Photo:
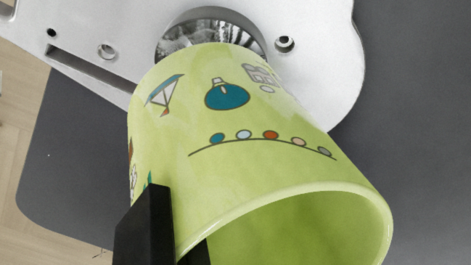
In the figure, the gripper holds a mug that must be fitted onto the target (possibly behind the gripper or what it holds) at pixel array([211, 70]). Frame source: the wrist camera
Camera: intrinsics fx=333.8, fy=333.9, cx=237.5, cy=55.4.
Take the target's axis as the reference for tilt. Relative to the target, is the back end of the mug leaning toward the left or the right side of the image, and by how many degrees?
Toward the right side, 21 degrees

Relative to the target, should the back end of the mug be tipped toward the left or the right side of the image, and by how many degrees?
Toward the left side, 21 degrees

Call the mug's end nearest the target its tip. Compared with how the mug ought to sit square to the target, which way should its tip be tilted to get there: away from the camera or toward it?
Toward it

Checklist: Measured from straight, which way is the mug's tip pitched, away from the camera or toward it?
The tip is pitched 11° away from the camera.

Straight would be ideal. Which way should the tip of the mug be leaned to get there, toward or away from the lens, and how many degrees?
Toward the lens, 11°

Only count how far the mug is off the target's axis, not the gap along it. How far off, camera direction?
5 mm too far from the camera.

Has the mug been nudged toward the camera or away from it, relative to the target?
Away from it

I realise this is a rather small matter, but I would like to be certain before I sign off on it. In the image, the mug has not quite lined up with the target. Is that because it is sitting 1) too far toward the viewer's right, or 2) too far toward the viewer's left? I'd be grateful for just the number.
1

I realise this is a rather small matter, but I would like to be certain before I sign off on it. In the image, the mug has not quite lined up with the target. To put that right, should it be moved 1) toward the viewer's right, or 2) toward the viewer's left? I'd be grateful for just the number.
2

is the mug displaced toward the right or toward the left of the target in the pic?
toward the right
